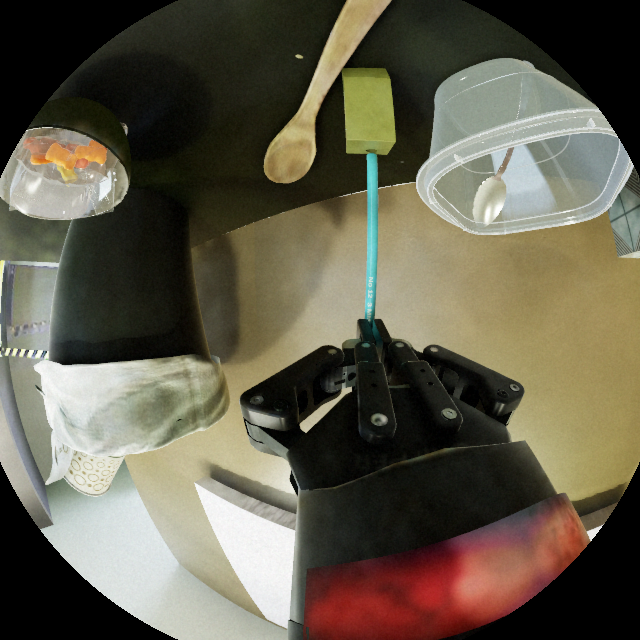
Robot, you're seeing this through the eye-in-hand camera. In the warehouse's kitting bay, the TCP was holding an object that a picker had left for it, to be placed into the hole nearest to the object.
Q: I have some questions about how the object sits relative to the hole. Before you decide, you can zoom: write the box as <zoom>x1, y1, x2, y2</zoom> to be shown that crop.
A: <zoom>320, 110, 420, 210</zoom>
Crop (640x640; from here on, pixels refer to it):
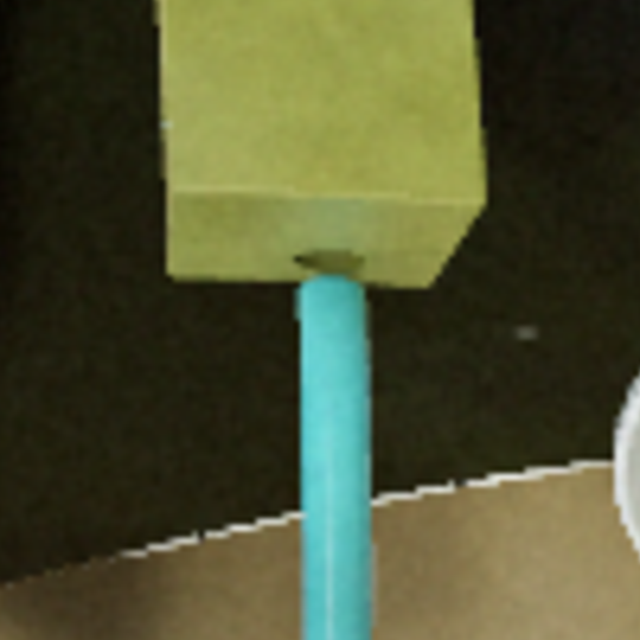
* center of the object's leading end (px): [331, 285]
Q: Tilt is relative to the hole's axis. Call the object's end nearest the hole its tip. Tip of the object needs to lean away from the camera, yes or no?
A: No
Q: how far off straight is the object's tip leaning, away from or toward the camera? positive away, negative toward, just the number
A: +9°
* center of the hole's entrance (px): [329, 260]
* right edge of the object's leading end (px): [365, 285]
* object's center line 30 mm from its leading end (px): [337, 532]
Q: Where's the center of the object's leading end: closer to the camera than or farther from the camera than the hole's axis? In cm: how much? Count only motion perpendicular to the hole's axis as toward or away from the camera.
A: Unclear from this view: probably between 0.30 cm closer and 0.80 cm farther. A closer look or another angle would help.
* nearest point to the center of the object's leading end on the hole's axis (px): [330, 279]
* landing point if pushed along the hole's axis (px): [331, 266]
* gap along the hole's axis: 0.22 cm
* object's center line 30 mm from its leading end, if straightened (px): [338, 541]
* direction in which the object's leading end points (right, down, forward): [0.01, -0.97, -0.25]
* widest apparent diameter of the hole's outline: 73 px
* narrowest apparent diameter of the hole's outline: 20 px
